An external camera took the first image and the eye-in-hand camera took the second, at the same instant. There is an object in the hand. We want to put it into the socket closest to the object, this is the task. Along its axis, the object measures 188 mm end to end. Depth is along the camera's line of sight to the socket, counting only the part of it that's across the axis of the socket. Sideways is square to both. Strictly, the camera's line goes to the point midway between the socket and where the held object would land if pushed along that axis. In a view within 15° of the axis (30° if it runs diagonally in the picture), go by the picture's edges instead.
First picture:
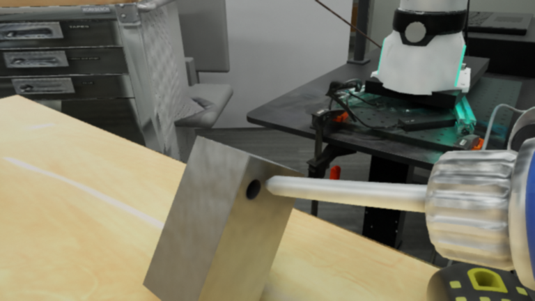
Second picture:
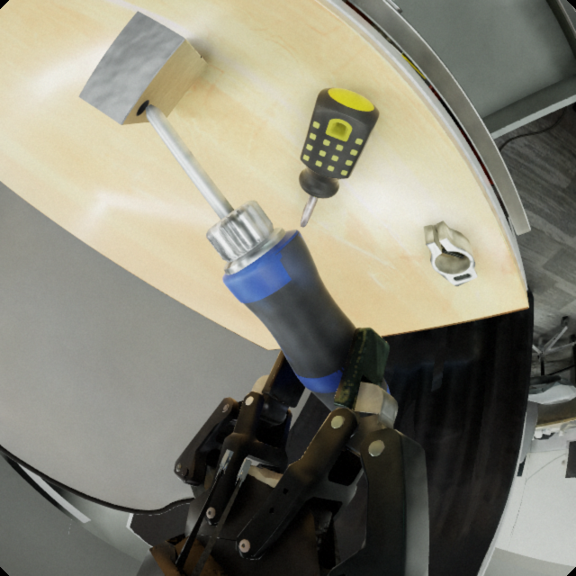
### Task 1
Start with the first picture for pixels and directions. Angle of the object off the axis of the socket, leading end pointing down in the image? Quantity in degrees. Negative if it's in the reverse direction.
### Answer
11
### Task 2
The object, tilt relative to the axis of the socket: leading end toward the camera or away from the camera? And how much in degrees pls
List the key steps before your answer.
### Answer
If it were straight, the object would be seen about 58° from end-on
It's seen about 42° from end-on
Its tail end leans 58 - 42 = 16° toward the camera, so its leading end points away from the camera
Answer: Away, 16°
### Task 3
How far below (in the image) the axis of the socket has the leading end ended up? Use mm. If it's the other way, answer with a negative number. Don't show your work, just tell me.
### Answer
-3.5
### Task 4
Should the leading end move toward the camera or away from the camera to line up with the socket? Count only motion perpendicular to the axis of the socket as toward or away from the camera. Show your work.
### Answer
The first picture: leading end at [267, 184], socket at [253, 189]
The second picture: leading end at [148, 106], socket at [142, 108]
Let g be the gap along the axis, d the offset away from the first picture's camera, and s the offset downward in the first picture
s ≈ -3.5 mm
In the first picture it looks 3.7 mm out along the axis: 0.83 g + 0.56 d + 0.01 s = 3.7
In the second picture it looks -1.7 mm across the axis (down is positive): -1.0 d - 0.08 s = -1.7
Solving: g = 3.2 mm, d = 2.0 mm
Answer: Toward
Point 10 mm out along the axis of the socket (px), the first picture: [276, 199]
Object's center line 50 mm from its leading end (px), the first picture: [408, 198]
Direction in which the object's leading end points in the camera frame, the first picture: [-0.67, 0.01, 0.74]
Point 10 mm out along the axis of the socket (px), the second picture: [160, 119]
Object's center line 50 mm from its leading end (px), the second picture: [214, 202]
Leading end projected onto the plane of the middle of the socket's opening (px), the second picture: [143, 103]
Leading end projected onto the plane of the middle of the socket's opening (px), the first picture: [260, 181]
